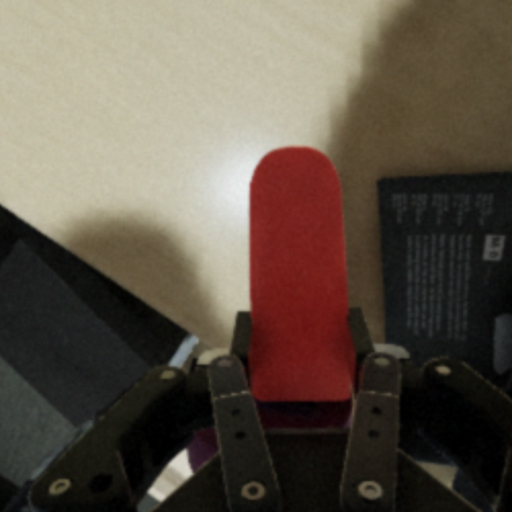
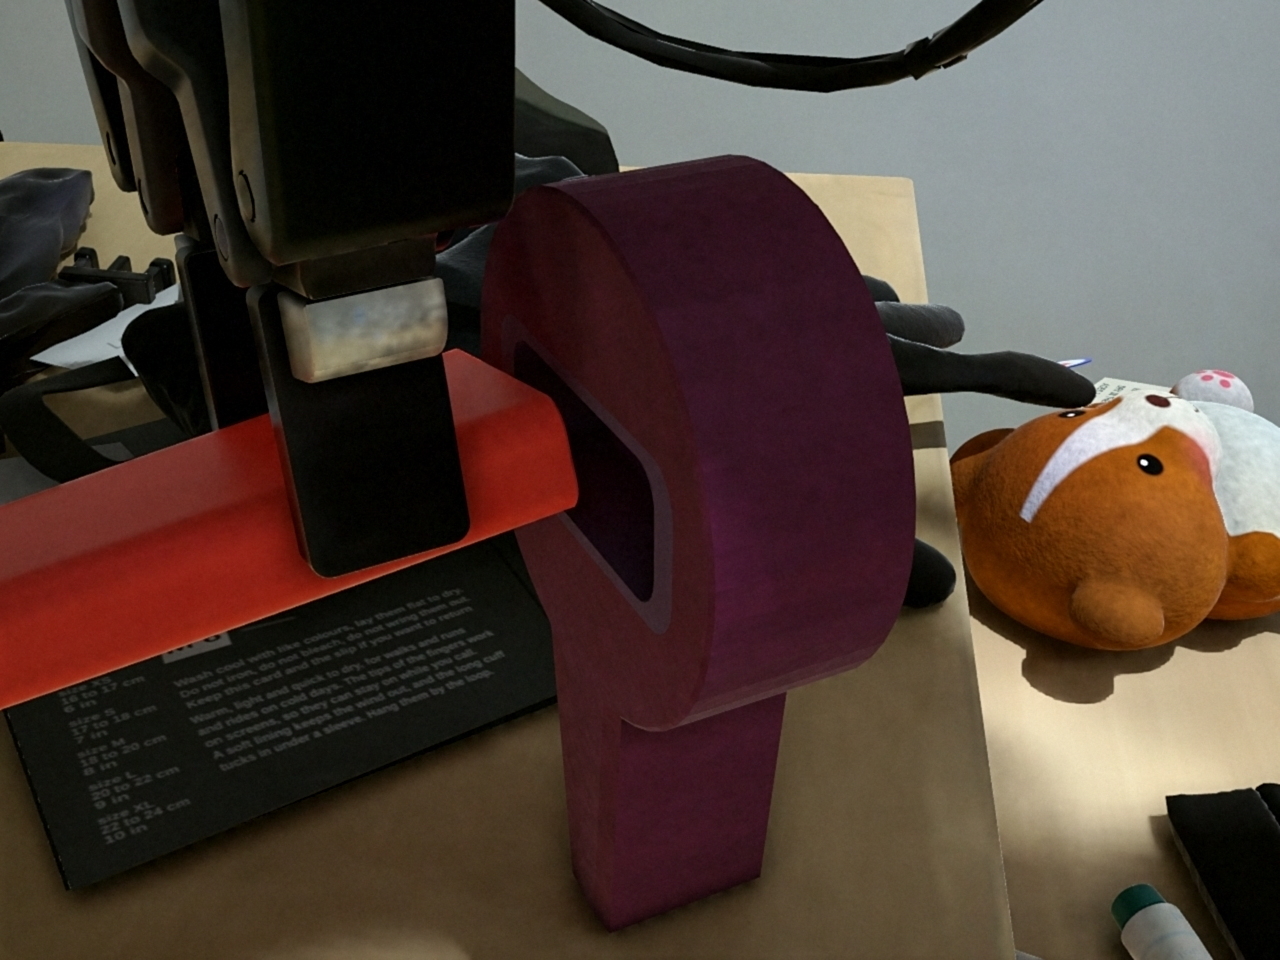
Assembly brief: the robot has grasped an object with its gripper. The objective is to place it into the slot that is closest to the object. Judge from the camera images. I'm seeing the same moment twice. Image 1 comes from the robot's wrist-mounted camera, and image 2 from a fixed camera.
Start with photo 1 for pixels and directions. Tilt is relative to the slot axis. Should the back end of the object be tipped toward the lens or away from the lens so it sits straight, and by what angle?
Toward the lens, 6°
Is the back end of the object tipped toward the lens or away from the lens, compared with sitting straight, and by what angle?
Away from the lens, 6°
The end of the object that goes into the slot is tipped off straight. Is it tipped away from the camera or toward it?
toward
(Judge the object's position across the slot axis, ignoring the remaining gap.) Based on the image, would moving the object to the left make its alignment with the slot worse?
No
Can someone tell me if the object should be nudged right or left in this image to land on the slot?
It should be nudged left.
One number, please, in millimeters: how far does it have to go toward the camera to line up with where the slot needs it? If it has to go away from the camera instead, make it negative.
-3 mm
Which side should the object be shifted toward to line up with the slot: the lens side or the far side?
the far side
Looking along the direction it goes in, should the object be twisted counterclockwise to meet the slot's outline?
No.
